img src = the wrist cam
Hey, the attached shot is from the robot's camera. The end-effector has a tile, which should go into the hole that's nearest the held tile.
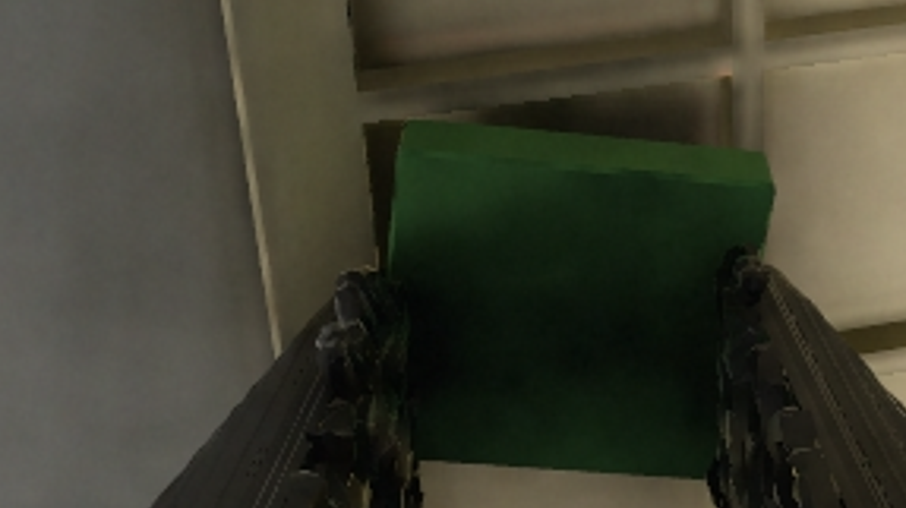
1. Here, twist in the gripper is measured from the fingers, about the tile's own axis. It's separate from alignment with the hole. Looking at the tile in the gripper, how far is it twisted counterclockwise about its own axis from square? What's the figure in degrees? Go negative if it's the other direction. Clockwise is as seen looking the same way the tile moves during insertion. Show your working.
Across its leading end, its midline runs from (391, 271) to (738, 300)
Square in the fingers, that would run from (391, 292) to (741, 280)
So it's rolled about 8° clockwise
Answer: -8

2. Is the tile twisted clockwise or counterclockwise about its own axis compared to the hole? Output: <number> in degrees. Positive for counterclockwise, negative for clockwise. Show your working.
Across its leading end, its midline runs from (391, 271) to (738, 300)
Matched to the hole, that would run from (391, 297) to (741, 275)
So it's rolled about 10° clockwise
Answer: -10

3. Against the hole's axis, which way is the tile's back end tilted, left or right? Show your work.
Leading end at (567, 286)
10 mm back along its center line: (567, 376)
If it were straight, that would be at (589, 373)
The difference has a component of 21.3 px left
At about 15.06 px/mm, that's 21.3 / 15.06 = 1.4 mm
Its back end leans asin(1.4 / 10) = 8° that way, so its leading end points right
Answer: Left

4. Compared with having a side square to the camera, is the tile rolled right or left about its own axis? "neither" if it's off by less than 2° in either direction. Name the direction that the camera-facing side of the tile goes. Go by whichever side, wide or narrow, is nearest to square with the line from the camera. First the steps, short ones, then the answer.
Across its leading end, its midline runs from (391, 271) to (738, 300)
Square to the camera, that would run from (390, 290) to (741, 282)
So it's rolled about 7° right
Answer: Right

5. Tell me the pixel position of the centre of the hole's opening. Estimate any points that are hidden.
(560, 259)

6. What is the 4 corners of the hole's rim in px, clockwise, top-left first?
(356, 120), (733, 73), (737, 379), (394, 435)

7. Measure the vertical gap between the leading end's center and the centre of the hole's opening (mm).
3.2 mm

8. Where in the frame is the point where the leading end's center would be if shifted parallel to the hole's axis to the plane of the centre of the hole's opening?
(561, 262)

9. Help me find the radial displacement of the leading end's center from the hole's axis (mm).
0.3 mm
